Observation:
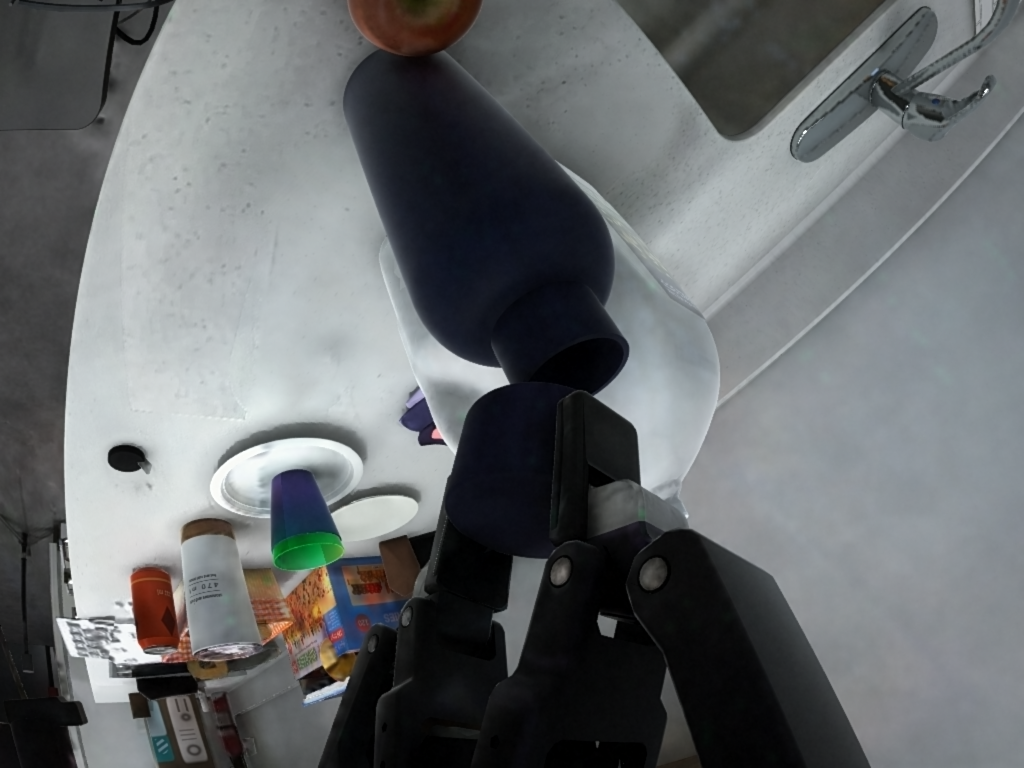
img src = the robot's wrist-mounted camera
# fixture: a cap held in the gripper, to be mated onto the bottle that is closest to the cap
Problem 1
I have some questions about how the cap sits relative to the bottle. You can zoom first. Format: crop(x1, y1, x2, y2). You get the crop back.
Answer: crop(320, 140, 750, 570)
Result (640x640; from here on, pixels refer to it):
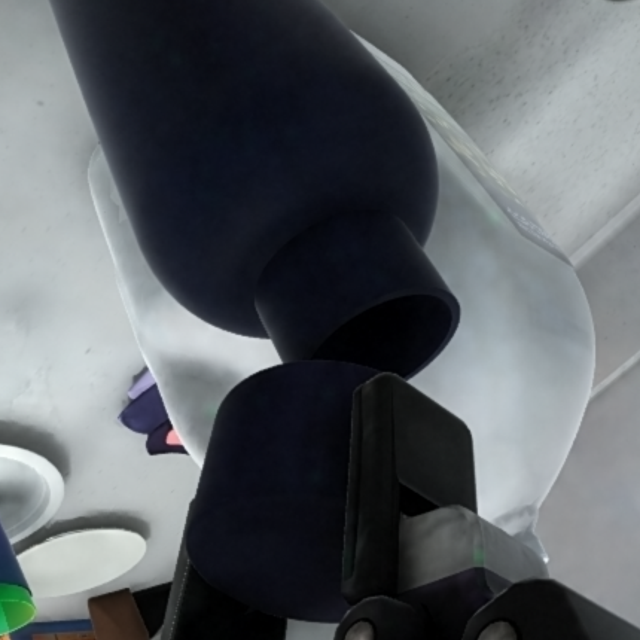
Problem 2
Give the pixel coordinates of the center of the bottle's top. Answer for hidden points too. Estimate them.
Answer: (380, 351)
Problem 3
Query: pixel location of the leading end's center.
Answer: (329, 439)
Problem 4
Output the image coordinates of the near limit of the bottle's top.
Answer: (360, 305)
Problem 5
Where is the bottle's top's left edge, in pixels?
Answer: (297, 395)
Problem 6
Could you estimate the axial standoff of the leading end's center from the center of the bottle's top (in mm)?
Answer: 13.3 mm
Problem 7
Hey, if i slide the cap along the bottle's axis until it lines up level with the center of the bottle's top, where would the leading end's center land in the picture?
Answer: (300, 383)
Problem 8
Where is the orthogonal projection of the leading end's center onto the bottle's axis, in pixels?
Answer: (411, 405)
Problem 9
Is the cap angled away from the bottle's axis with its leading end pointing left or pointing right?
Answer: Right
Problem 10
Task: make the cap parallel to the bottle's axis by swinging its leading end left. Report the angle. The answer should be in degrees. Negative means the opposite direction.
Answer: 23.9
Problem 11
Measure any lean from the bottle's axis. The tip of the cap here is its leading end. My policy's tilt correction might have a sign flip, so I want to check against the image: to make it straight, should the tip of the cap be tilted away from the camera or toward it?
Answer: The tip should be tilted toward the camera.
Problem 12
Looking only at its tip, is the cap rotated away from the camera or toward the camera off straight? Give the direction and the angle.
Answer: Away from the camera, 22.2°
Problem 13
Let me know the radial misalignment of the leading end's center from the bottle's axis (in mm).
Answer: 16.9 mm
